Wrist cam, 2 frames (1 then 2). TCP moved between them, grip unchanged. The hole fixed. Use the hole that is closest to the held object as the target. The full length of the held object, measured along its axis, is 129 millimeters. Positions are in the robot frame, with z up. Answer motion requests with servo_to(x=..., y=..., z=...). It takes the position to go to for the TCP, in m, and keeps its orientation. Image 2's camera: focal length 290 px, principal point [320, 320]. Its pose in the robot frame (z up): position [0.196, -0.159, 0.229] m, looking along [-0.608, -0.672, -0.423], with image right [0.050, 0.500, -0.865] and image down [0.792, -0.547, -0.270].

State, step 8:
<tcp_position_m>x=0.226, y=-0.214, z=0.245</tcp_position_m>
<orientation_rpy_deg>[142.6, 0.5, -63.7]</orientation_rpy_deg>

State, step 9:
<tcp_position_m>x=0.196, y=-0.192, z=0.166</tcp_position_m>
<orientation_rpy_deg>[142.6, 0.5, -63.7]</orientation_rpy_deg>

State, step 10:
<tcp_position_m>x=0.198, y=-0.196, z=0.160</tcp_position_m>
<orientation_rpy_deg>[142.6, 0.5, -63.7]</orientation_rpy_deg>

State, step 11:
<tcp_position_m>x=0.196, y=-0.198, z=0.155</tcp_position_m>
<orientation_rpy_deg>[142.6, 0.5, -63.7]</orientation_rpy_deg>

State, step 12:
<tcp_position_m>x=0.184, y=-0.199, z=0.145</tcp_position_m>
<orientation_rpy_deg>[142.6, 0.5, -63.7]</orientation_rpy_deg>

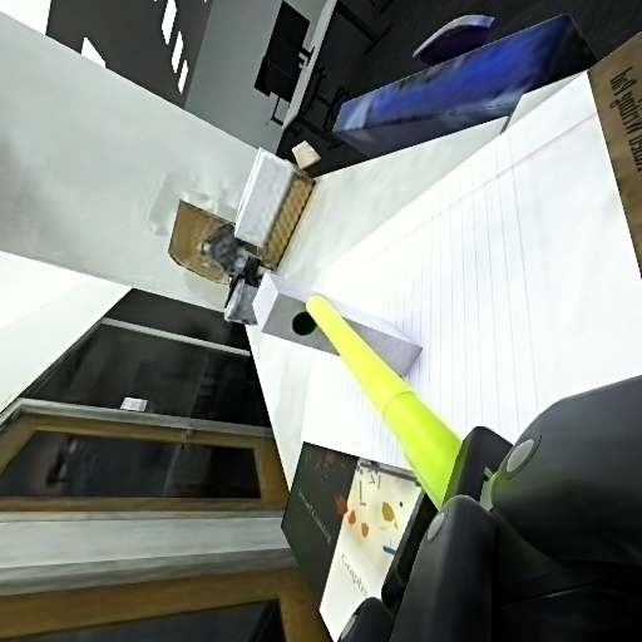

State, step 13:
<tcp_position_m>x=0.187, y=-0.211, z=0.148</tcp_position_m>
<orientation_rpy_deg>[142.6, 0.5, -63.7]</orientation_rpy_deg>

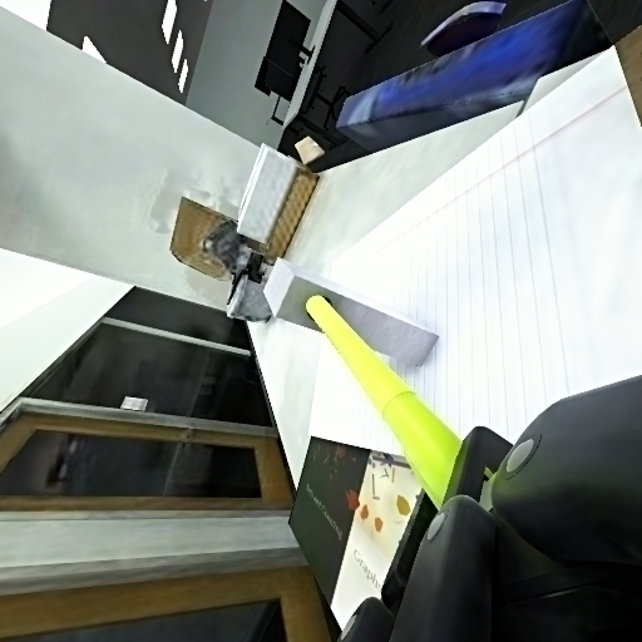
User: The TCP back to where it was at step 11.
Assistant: servo_to(x=0.196, y=-0.198, z=0.155)

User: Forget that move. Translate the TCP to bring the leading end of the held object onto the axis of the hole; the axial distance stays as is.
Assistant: servo_to(x=0.188, y=-0.213, z=0.143)
